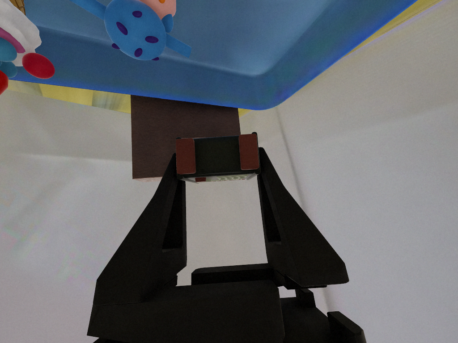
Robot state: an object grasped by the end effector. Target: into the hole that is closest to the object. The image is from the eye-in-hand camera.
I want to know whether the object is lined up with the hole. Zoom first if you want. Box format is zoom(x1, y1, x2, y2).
zoom(150, 100, 290, 240)
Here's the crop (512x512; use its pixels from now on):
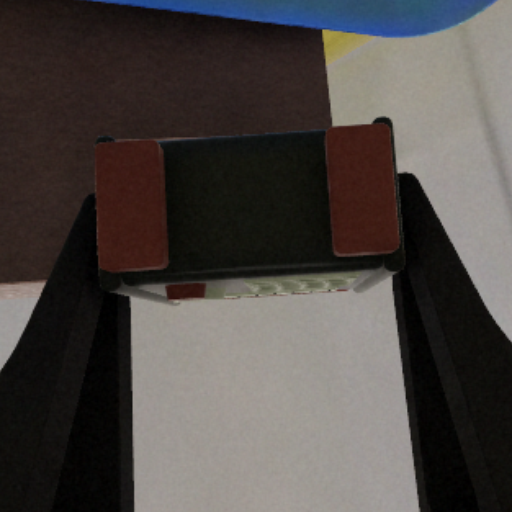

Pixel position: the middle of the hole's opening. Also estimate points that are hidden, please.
(196, 185)

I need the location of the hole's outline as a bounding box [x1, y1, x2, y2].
[98, 134, 291, 240]

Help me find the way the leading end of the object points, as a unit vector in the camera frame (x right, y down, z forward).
[0.01, 0.11, 0.99]

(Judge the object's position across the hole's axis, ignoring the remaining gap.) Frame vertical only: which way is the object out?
Toward the bottom

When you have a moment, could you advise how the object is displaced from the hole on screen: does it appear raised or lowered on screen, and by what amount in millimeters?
Lowered, 21 mm

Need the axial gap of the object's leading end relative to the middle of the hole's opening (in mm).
20 mm

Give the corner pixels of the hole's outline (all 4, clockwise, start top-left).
(98, 140), (281, 134), (291, 229), (104, 240)

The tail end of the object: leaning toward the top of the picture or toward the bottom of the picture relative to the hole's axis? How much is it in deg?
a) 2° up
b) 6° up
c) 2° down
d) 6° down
c

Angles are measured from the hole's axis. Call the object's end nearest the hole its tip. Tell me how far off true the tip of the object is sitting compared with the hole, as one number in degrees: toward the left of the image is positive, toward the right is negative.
-11°

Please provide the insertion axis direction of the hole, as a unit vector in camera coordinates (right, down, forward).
[-0.17, 0.15, 0.97]

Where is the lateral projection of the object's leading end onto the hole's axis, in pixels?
(199, 164)

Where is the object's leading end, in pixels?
(264, 249)

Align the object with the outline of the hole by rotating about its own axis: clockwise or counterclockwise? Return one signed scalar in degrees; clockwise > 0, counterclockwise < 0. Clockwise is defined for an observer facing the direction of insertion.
-1

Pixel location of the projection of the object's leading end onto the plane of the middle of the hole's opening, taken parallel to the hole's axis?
(254, 261)

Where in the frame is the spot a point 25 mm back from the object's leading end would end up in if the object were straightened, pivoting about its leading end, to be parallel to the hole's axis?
(280, 229)
